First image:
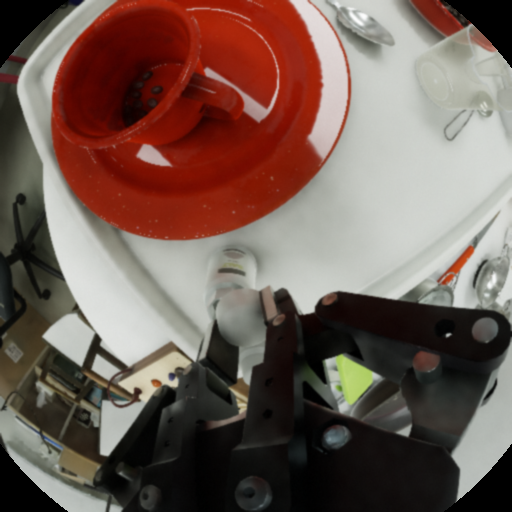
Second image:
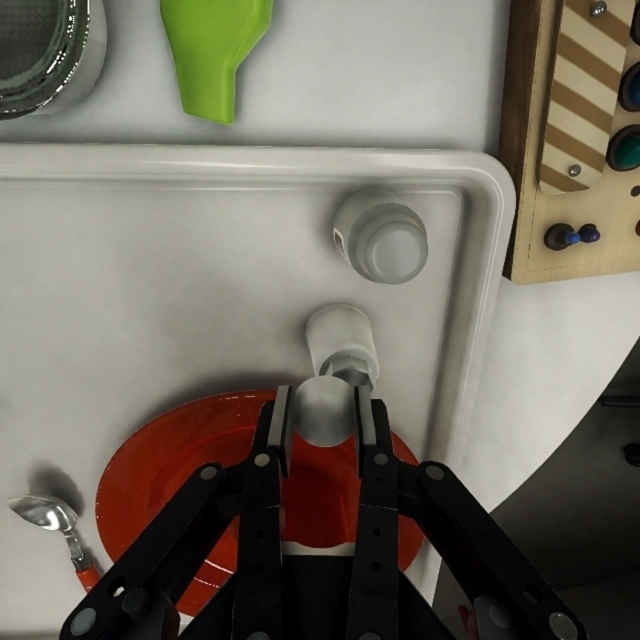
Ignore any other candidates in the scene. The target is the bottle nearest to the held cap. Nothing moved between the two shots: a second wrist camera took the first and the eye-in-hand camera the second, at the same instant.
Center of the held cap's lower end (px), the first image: [243, 312]
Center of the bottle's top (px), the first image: [227, 313]
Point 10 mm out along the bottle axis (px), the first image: [226, 323]
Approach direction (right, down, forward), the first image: [-0.05, -0.39, 0.92]
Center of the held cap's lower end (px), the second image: [325, 404]
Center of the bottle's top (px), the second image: [351, 388]
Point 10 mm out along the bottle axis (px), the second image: [353, 399]
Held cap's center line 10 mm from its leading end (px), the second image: [324, 416]
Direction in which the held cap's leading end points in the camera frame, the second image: [0.04, -0.35, 0.93]
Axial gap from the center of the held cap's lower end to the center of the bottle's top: 10.9 mm
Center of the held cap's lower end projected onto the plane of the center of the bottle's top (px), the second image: [324, 391]
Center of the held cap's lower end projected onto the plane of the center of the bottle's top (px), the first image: [243, 301]

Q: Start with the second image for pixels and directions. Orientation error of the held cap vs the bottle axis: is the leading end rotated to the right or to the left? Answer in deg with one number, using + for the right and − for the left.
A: +5

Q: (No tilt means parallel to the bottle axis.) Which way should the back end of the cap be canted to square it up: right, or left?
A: It should be canted right.

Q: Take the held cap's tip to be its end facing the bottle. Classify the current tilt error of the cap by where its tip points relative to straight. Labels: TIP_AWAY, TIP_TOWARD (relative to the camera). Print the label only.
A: TIP_AWAY

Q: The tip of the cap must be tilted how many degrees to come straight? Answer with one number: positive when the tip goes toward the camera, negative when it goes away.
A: +4°

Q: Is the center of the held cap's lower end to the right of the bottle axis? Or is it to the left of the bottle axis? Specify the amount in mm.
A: 14.1 mm left

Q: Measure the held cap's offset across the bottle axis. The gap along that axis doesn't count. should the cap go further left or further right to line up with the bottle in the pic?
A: further right
